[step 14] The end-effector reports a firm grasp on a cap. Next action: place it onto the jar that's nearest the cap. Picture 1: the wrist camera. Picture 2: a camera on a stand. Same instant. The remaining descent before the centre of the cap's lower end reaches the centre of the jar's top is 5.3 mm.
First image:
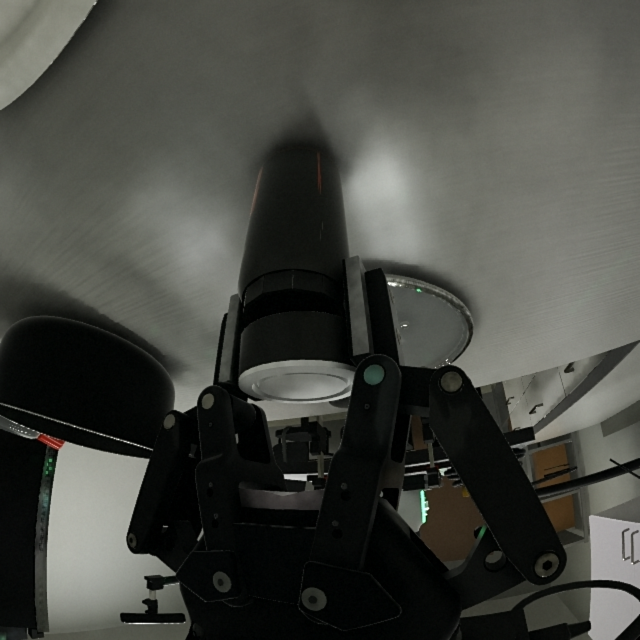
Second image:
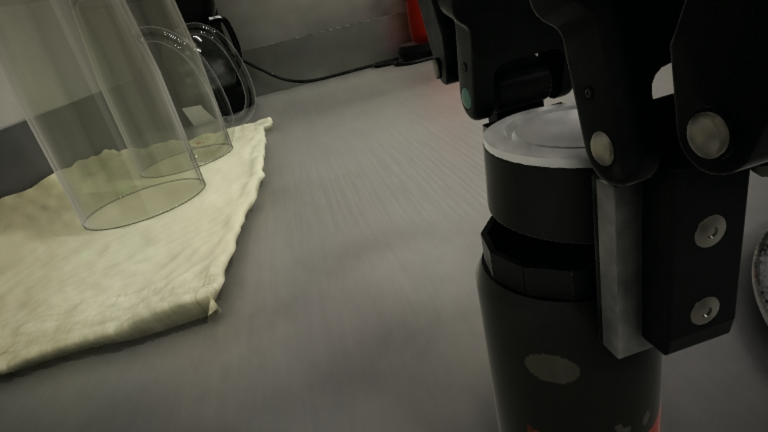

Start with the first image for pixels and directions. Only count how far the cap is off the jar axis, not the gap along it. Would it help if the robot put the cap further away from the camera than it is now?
No
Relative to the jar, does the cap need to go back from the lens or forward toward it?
Forward toward the lens, 5.0 mm.
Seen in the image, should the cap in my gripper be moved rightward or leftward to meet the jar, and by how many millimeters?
Leftward, 2.6 mm
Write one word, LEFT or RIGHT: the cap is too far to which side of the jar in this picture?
RIGHT
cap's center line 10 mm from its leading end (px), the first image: x=302, y=368
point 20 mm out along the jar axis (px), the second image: x=556, y=141
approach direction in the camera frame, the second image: [0.21, 0.89, 0.41]
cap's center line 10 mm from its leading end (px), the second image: x=584, y=155
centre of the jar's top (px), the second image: x=561, y=226
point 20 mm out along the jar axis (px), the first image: x=293, y=376
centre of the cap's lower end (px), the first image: x=301, y=341
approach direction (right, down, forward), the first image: [-0.02, -0.86, 0.52]
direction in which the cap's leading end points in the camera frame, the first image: [-0.04, -0.88, 0.48]
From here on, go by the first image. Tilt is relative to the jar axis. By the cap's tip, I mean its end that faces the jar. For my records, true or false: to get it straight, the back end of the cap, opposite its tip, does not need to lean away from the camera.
True
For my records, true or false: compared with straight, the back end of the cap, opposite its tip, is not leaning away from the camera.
False
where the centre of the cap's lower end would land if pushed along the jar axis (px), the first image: x=301, y=327
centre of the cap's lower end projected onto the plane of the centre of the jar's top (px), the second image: x=584, y=220
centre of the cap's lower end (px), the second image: x=583, y=198
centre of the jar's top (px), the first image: x=294, y=320
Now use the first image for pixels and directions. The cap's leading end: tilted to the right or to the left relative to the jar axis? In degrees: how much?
1 degree left
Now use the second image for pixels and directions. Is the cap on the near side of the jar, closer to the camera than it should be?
No
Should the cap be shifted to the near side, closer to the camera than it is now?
Yes
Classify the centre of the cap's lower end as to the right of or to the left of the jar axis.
right
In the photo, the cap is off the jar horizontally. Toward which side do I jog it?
The left side
